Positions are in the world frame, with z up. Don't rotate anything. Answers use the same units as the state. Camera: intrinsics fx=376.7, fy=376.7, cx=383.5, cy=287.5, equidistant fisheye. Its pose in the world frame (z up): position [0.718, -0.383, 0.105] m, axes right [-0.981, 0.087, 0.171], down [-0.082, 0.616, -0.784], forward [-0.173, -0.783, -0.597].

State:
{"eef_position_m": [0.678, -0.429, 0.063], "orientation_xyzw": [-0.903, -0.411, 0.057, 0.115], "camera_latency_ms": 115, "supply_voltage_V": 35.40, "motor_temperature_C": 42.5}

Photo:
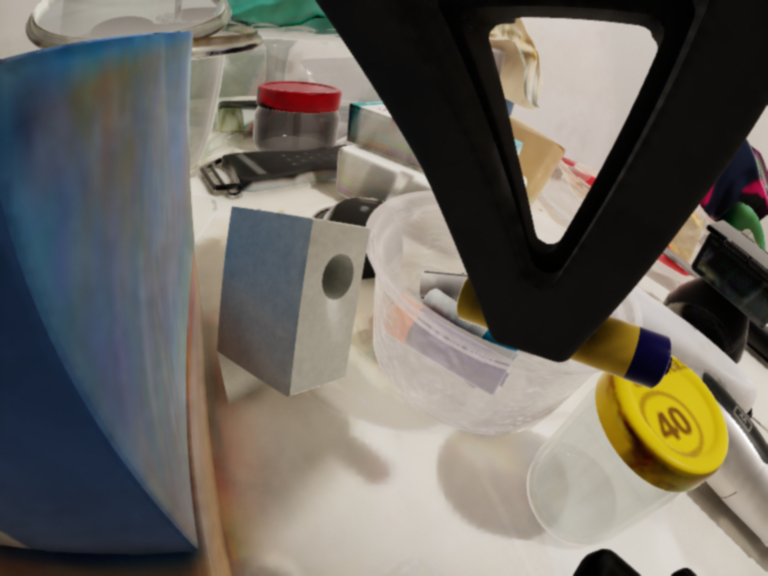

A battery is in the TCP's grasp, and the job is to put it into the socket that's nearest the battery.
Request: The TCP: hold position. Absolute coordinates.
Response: [0.678, -0.429, 0.063]
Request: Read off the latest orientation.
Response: [-0.903, -0.411, 0.057, 0.115]
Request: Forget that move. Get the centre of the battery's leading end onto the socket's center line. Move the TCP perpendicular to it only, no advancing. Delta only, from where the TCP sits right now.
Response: [0.004, 0.005, 0.000]
